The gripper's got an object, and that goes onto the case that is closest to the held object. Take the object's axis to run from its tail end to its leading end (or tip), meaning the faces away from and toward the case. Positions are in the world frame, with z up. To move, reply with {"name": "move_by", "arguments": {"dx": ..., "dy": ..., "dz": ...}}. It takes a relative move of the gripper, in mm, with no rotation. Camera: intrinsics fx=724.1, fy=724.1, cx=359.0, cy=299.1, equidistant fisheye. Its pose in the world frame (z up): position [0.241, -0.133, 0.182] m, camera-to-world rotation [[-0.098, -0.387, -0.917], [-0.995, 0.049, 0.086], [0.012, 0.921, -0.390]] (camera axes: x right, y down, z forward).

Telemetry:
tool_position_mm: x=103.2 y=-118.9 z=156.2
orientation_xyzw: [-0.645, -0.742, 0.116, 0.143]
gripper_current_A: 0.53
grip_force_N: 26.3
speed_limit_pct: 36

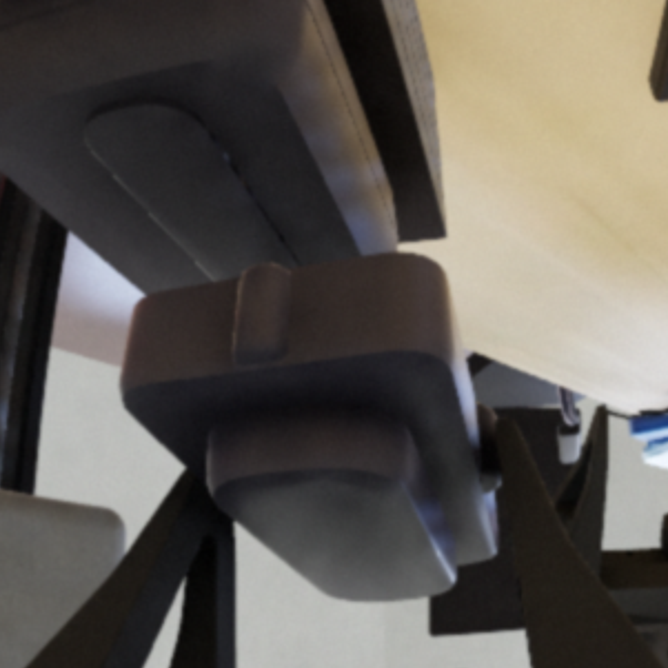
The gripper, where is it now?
x=103.2 y=-118.9 z=156.2
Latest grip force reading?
26.3 N
